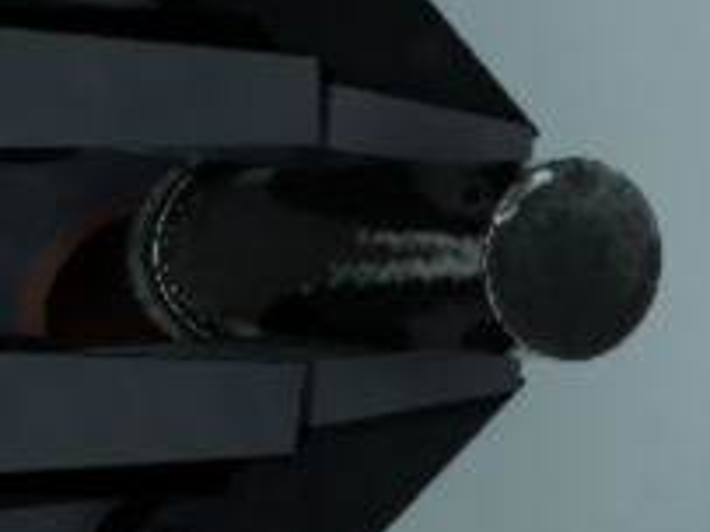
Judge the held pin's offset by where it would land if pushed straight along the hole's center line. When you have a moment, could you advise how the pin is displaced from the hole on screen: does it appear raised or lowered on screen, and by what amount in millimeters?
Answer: Raised, 8.2 mm
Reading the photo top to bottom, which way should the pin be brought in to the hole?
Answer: Toward the bottom
